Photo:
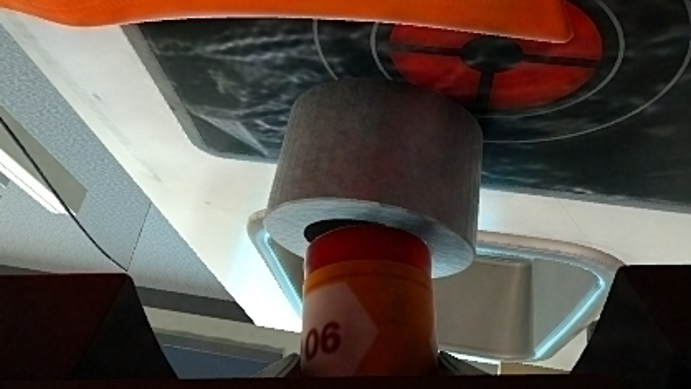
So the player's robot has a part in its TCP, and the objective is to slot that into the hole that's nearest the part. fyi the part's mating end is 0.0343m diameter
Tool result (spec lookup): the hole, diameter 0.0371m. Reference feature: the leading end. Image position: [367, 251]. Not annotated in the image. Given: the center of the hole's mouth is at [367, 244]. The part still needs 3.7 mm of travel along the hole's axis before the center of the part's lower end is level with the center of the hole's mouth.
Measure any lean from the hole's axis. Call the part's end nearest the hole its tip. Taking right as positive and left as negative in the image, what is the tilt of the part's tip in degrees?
-9°
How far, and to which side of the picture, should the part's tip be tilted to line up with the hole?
9° to the right
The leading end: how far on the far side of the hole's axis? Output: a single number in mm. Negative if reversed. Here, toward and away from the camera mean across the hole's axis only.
-5.7
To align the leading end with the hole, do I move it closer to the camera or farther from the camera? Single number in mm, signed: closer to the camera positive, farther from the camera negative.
-5.7
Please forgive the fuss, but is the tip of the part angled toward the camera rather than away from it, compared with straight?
No
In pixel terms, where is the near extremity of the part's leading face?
[370, 220]
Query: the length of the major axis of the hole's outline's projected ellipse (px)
131 px
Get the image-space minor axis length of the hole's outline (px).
43 px
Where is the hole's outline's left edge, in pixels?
[303, 233]
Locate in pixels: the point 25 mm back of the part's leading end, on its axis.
[368, 344]
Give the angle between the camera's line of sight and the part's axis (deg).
63 degrees
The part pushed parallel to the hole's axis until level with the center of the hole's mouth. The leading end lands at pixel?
[369, 238]
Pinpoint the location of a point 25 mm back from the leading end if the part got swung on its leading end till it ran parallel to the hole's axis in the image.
[352, 347]
